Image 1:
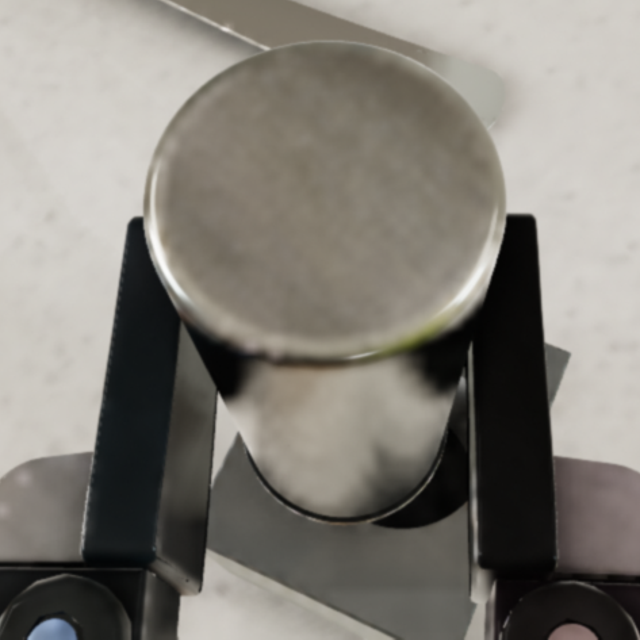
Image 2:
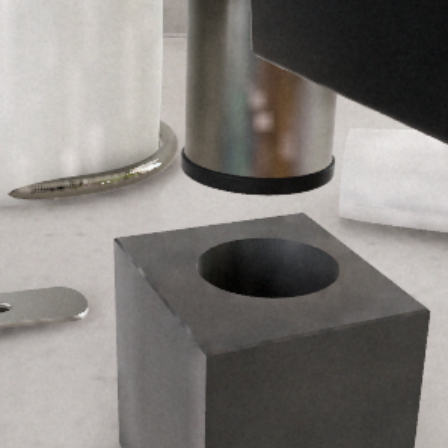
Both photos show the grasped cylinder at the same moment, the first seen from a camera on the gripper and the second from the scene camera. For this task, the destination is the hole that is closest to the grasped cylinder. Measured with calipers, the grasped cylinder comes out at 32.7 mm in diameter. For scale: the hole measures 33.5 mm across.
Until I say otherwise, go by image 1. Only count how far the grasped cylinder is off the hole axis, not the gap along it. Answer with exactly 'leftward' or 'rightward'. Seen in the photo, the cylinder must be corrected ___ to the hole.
rightward
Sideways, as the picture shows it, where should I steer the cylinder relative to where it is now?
Further right
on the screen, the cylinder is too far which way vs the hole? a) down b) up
a
